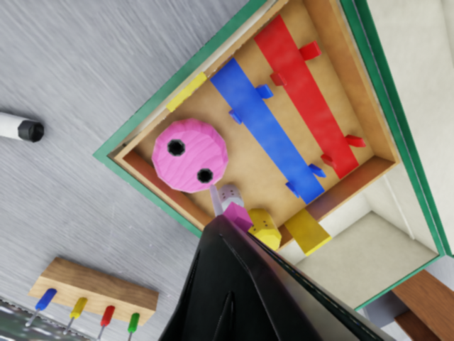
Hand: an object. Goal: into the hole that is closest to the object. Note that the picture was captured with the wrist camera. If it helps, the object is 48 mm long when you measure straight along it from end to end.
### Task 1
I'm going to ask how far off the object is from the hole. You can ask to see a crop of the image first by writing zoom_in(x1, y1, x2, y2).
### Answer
zoom_in(170, 130, 270, 230)
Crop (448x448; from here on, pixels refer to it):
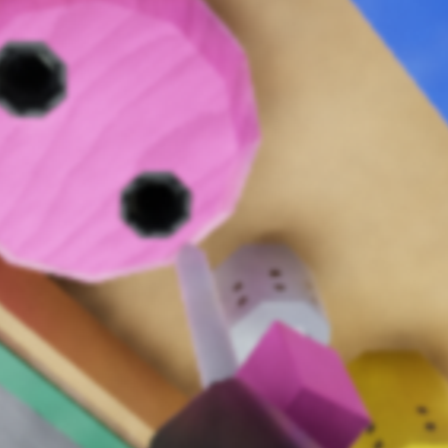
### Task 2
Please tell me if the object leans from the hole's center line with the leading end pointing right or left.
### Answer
left
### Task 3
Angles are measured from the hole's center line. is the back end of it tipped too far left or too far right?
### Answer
right
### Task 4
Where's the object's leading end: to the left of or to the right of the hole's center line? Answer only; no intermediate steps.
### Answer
right
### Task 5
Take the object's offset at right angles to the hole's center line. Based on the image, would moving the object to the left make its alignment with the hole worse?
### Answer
No
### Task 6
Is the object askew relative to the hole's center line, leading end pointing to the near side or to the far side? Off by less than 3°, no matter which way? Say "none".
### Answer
none
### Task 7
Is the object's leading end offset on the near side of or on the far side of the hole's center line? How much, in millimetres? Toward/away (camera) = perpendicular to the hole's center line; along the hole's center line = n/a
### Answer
3 mm to the far side
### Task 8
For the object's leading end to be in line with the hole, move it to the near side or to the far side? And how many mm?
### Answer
3 mm to the near side
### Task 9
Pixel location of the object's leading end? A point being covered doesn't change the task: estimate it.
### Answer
(187, 247)
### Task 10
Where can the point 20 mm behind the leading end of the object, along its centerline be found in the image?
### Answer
(208, 326)
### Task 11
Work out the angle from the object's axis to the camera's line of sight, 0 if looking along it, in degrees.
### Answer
26
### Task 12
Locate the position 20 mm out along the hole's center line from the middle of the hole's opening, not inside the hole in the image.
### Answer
(164, 274)
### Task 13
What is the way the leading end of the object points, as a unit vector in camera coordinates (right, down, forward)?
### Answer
[-0.19, -0.35, 0.92]
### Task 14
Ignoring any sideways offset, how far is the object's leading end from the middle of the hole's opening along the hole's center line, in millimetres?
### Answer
8 mm
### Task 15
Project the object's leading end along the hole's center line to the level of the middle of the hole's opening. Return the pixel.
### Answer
(182, 220)
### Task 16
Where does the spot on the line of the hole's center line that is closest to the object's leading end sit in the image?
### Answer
(159, 231)
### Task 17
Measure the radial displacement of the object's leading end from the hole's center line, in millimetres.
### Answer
4
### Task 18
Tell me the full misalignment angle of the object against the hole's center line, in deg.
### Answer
2
